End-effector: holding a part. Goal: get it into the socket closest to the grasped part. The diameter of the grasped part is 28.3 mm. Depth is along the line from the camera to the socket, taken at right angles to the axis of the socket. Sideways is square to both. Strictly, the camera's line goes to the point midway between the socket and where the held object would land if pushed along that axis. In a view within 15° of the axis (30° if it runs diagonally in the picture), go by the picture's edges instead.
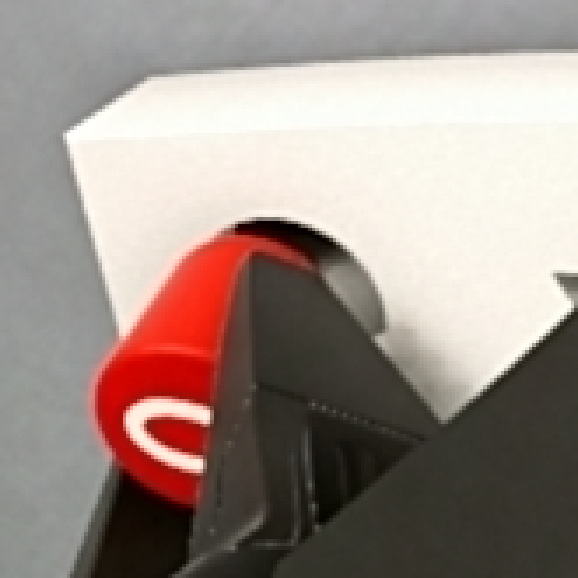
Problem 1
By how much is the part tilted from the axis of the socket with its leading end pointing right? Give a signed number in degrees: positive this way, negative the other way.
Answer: -5
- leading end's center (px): [256, 314]
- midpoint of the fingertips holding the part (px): [223, 342]
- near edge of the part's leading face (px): [301, 251]
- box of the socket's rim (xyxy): [190, 217, 387, 400]
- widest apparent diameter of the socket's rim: 210 px
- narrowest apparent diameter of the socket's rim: 167 px
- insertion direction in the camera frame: [0.40, -0.50, 0.76]
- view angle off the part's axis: 40°
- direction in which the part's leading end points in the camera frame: [0.33, -0.57, 0.75]
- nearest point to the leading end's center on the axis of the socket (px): [280, 320]
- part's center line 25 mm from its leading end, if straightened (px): [184, 408]
